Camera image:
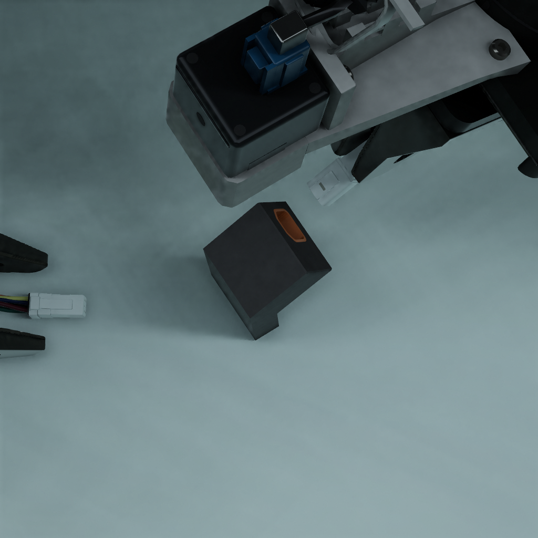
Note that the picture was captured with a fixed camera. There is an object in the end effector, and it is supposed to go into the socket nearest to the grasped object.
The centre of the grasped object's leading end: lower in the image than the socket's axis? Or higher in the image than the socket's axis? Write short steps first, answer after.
Leading end at (317, 194), socket at (290, 225)
Gap along the axis ≈ 14.3 mm
Pushed straight in, it lands at (286, 220)
Its miss has a component of 6.1 px up in the image
Scale that way ≈ 2.98 px/mm
Offset = 6.1 / 2.98 = 2.0 mm
=> higher
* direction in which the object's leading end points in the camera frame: [-0.74, 0.58, 0.35]
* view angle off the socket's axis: 70°
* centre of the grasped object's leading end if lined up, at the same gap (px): (321, 199)
